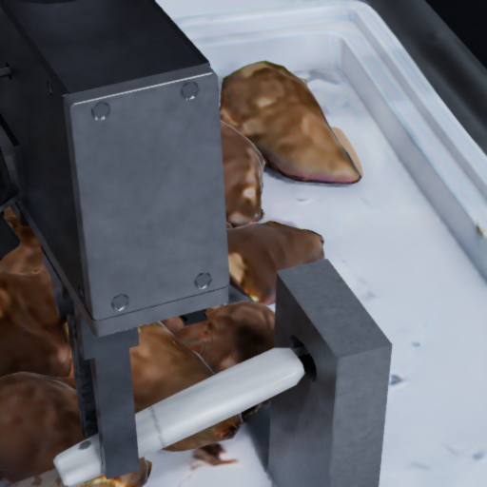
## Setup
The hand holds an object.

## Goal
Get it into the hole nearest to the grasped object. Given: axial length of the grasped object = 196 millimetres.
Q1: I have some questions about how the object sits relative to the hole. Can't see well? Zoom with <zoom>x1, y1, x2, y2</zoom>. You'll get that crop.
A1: <zoom>120, 267, 340, 487</zoom>
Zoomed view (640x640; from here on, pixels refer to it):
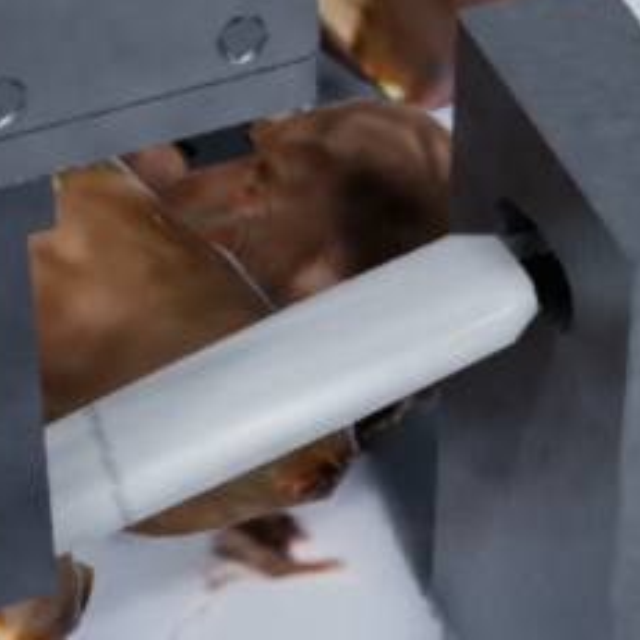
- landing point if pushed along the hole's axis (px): (534, 265)
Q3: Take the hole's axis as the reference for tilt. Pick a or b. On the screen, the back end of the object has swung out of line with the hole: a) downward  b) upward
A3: a
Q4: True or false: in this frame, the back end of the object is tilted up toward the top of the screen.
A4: False
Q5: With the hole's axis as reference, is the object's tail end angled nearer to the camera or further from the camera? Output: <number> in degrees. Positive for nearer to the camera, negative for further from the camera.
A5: -11
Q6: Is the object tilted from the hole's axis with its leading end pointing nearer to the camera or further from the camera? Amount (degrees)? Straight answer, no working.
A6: 11° nearer
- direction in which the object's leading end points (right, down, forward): [0.90, -0.41, 0.14]
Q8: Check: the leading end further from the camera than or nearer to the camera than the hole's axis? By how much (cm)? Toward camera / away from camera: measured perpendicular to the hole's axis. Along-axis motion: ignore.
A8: 0.0 cm
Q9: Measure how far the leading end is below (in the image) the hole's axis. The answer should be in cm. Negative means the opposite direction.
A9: 0.0
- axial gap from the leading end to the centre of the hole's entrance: 0.2 cm
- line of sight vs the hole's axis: 70°
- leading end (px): (523, 268)
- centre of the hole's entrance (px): (534, 265)
